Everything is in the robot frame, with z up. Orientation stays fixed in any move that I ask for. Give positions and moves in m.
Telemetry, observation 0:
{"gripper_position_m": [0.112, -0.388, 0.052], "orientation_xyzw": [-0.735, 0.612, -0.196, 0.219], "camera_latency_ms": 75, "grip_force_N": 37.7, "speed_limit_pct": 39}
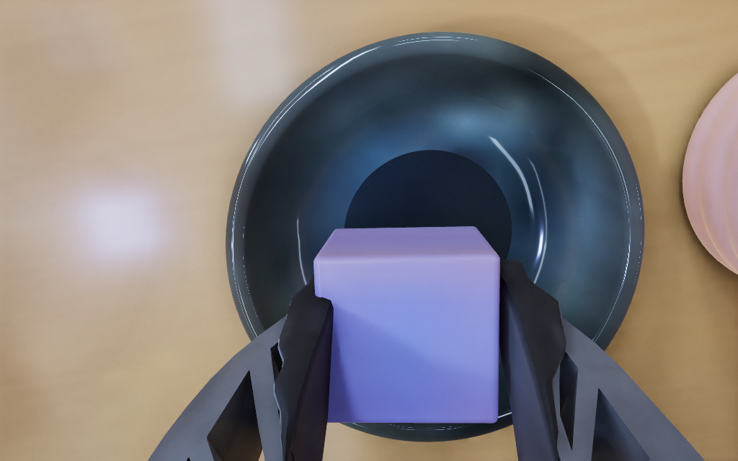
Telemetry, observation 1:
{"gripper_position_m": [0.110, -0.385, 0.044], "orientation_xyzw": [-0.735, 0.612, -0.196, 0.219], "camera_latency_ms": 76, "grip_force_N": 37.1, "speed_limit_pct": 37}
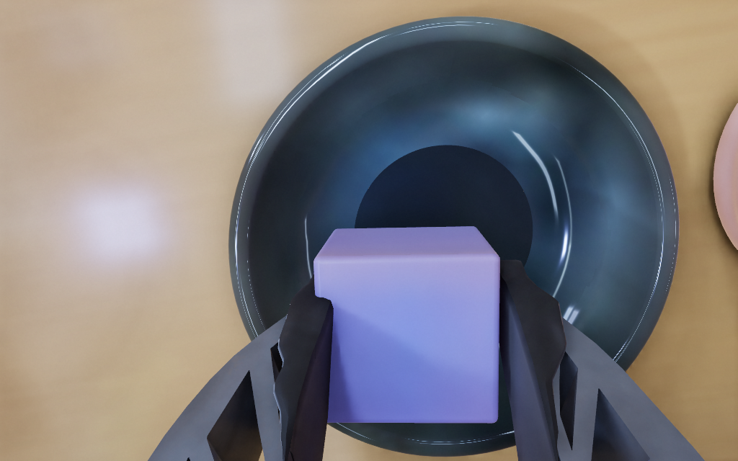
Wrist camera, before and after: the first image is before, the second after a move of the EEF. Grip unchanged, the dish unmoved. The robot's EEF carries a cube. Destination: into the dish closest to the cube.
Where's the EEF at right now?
[0.110, -0.385, 0.044]
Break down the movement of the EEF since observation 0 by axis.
[-0.002, 0.003, -0.008]
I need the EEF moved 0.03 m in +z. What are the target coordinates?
[0.110, -0.385, 0.074]
